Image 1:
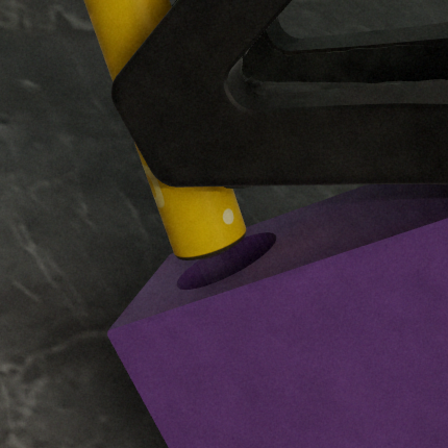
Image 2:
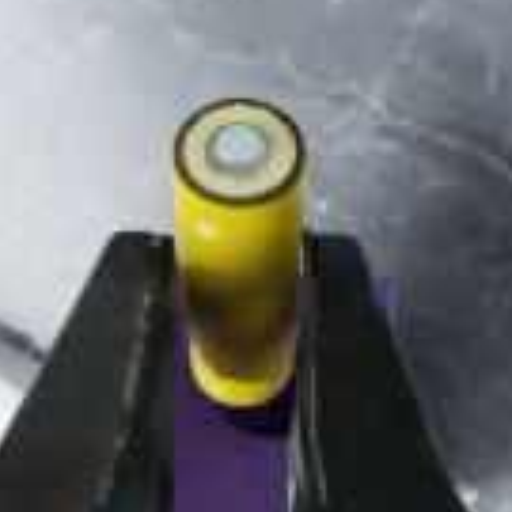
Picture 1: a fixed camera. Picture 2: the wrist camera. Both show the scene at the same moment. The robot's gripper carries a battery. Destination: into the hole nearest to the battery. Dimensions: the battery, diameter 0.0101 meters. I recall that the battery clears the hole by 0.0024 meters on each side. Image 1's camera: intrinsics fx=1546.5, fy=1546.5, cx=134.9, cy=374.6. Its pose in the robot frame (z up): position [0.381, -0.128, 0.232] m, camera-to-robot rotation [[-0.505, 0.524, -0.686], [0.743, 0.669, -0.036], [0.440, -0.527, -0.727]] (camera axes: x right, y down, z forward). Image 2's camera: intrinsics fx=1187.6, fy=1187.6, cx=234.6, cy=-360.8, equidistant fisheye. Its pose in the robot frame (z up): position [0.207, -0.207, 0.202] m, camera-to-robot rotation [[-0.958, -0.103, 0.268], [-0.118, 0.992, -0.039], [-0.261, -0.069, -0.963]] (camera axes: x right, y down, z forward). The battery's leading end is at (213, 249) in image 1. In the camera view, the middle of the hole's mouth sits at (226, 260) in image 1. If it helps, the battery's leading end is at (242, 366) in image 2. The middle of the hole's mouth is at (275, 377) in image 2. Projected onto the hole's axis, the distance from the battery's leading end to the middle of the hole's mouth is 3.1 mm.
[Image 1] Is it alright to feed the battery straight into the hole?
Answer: Not yet. Tilt the battery's back end 8° to the left and 3° away from the viewer, pivoting on its leading end. Move the battery 3 mm away from the viewer. Then guide it straight in.
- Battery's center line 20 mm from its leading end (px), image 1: (164, 109)
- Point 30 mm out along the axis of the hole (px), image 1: (124, 61)
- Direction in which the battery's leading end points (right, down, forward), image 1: [0.33, 0.87, 0.36]
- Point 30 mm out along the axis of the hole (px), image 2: (277, 207)
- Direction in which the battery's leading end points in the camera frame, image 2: [0.01, 0.84, 0.53]
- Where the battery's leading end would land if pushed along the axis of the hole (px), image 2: (243, 380)
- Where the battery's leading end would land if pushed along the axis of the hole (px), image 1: (223, 269)
